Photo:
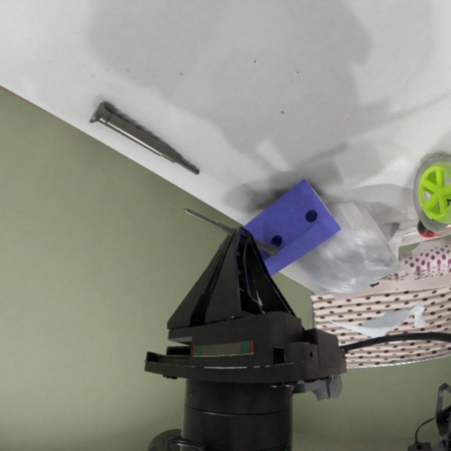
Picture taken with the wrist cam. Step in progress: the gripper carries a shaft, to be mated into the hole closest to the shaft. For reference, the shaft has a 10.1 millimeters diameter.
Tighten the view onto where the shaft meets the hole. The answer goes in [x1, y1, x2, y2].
[220, 190, 320, 290]
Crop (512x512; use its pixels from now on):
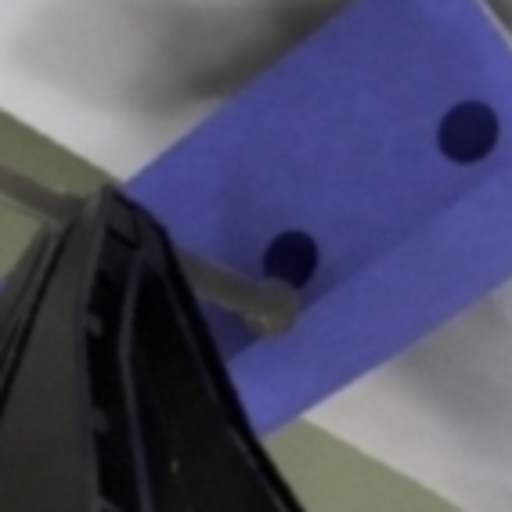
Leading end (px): (275, 310)
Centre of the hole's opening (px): (290, 260)
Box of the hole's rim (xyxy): [262, 229, 318, 292]
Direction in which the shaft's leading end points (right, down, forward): [0.67, 0.32, 0.67]
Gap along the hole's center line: 1 mm
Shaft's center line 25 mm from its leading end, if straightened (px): (196, 277)
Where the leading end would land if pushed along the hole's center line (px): (279, 311)

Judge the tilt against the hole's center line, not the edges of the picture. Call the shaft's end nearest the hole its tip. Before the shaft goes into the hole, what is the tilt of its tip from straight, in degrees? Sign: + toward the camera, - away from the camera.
+2°
